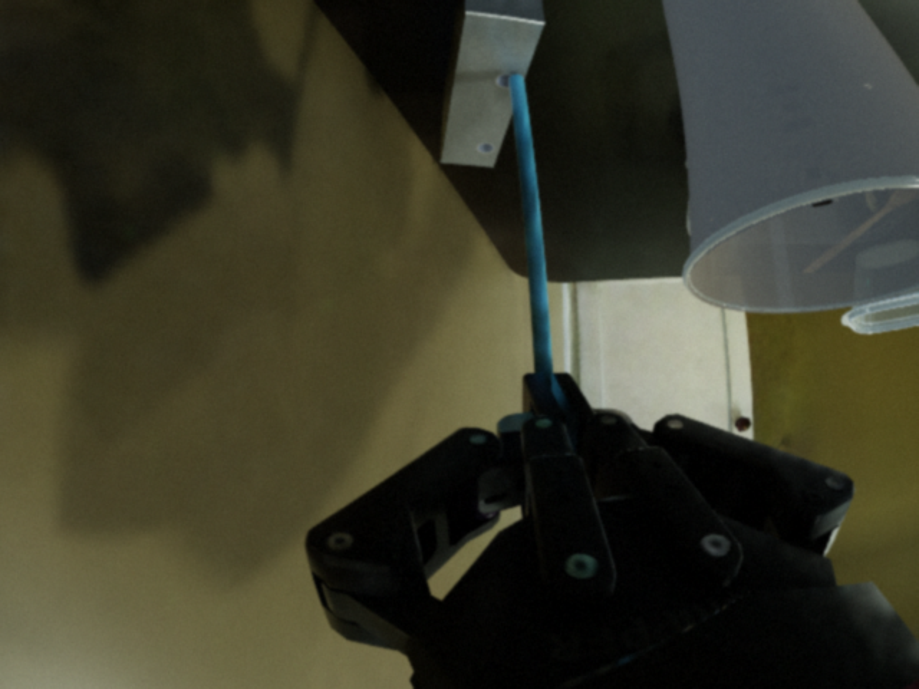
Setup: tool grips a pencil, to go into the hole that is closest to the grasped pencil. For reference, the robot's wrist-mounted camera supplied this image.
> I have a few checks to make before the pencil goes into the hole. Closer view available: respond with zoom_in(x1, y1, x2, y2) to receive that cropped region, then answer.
zoom_in(430, 20, 580, 170)
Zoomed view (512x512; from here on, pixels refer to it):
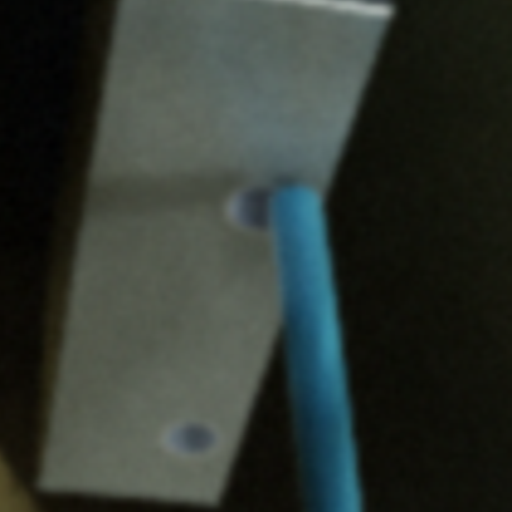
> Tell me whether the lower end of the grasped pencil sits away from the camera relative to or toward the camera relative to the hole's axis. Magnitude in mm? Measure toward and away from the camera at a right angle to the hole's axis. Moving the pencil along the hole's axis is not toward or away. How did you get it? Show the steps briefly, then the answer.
Leading end at (294, 198), hole at (261, 208)
Gap along the axis ≈ 1.3 mm
Pushed straight in, it lands at (293, 191)
Its miss has a component of 17.1 px toward the camera
Scale that way ≈ 4.93 px/mm
Offset = 17.1 / 4.93 = 3.5 mm
Final answer: toward, 3.5 mm
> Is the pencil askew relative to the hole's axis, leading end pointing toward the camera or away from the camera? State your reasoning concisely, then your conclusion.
If it were straight, the pencil would be seen about 47° from end-on
It's seen about 52° from end-on
Its tail end leans 52 - 47 = 5° away from the camera, so its leading end points toward the camera
Final answer: toward
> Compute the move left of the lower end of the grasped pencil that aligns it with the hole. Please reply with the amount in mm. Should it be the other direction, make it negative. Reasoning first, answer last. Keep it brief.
Leading end at (294, 198), hole at (261, 208)
Gap along the axis ≈ 1.3 mm
Pushed straight in, it lands at (293, 191)
Its miss has a component of 33.1 px right
Scale that way ≈ 7.48 px/mm
Offset = 33.1 / 7.48 = 4.4 mm
Final answer: 4.4
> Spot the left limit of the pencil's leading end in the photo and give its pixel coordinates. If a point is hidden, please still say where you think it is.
(268, 199)
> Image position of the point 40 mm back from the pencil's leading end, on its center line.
(324, 451)
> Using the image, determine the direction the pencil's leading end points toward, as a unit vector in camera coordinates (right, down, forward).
[-0.04, -0.99, 0.11]
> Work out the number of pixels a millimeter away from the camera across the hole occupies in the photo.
4.9
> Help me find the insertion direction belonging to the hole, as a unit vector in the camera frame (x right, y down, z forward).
[0.03, -0.98, 0.19]
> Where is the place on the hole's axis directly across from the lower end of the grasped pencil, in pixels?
(261, 215)
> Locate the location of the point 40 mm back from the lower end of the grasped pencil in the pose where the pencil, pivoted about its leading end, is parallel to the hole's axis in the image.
(304, 436)
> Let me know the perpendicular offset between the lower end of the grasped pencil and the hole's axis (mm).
5.6 mm
